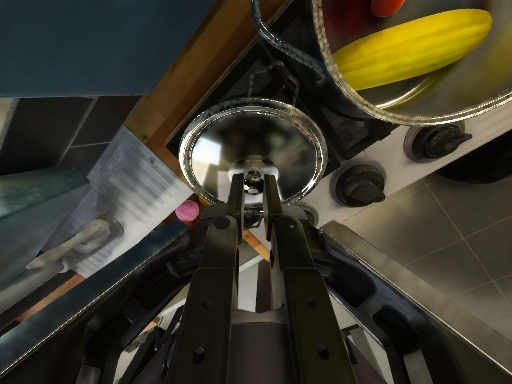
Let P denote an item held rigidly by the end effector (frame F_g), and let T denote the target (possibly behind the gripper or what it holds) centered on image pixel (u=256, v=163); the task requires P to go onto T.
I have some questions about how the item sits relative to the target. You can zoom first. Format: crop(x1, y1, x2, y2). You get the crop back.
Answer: crop(150, 50, 380, 280)
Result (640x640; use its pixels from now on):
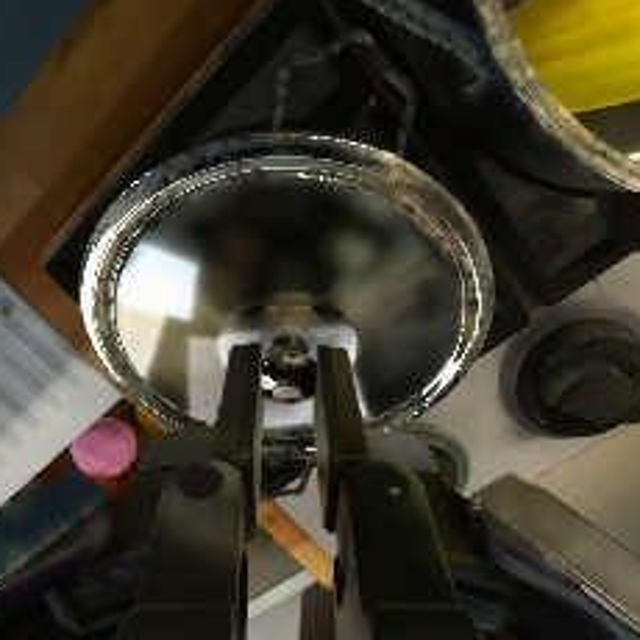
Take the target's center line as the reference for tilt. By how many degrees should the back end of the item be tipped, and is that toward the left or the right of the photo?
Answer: 5.3°, toward the left.
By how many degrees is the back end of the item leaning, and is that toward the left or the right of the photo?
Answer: 5.3°, toward the right.
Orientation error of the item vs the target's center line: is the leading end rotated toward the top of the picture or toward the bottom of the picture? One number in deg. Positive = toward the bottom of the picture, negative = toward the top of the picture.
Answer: -26.4
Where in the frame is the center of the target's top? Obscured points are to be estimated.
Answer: [295, 317]
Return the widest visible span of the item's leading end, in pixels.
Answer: 369 px
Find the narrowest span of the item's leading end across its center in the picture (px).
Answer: 284 px
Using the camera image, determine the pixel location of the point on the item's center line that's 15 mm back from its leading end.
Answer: [286, 381]
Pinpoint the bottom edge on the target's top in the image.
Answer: [295, 459]
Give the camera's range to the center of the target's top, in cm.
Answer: 14.2 cm
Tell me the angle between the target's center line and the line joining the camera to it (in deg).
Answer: 14.8°
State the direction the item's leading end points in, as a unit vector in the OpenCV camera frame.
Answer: [-0.01, -0.77, 0.64]
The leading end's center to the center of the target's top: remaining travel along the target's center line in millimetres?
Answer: Hard to tell from nearly end-on: probably 21 to 36 mm. A side view would help.
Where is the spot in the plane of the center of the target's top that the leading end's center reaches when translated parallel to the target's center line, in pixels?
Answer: [295, 316]
